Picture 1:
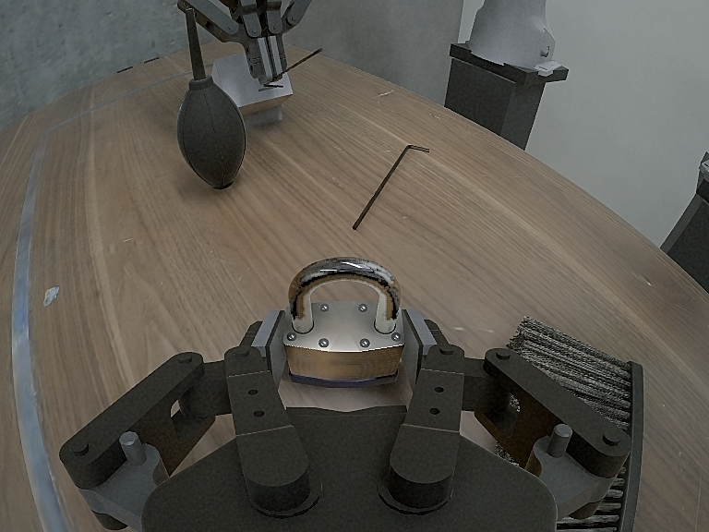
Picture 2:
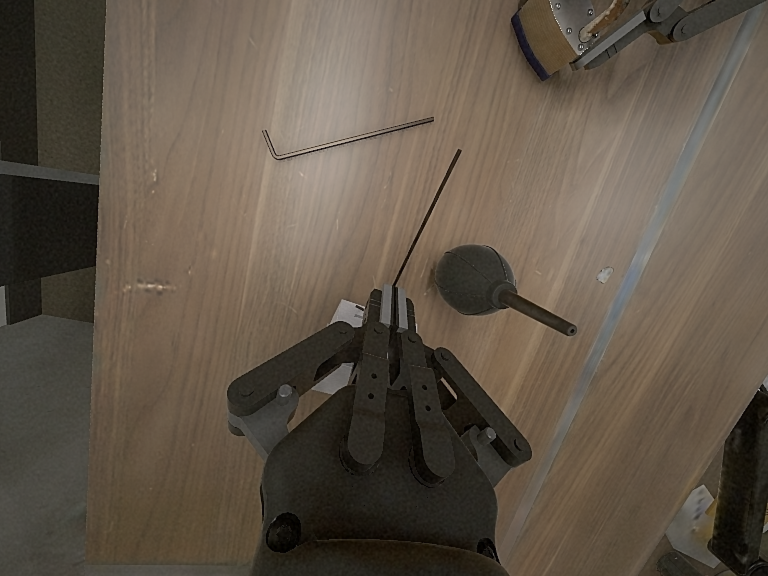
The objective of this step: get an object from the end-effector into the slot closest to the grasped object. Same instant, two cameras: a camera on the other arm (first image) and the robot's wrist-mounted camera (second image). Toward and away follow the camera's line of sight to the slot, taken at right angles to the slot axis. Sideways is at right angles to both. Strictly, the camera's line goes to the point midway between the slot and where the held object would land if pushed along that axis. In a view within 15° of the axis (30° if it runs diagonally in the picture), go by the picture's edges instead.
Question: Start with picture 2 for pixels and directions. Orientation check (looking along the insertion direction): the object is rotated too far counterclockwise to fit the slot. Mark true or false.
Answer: False
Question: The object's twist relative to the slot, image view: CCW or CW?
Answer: CW
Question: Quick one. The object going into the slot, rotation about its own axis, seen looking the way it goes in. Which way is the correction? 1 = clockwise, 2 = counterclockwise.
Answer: 2
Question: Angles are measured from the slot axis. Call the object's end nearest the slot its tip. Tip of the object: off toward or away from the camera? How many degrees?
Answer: Toward, 4.1°
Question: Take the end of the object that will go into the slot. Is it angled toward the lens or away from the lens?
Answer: Toward the lens
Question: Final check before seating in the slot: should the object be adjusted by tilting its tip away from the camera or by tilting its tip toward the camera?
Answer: It should be adjusted by tilting its tip 4.1° away from the camera.
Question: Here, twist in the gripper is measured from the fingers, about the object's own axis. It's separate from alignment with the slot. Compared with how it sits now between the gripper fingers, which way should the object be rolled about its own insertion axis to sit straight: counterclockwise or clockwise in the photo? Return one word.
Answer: counterclockwise
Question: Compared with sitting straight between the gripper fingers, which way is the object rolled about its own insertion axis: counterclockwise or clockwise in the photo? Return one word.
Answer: clockwise
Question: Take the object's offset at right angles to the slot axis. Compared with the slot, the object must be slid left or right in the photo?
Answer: Right
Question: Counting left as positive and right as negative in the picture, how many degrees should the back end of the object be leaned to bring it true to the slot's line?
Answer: -5.7°
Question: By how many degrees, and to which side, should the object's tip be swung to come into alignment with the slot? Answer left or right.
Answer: 5.7 degrees, left
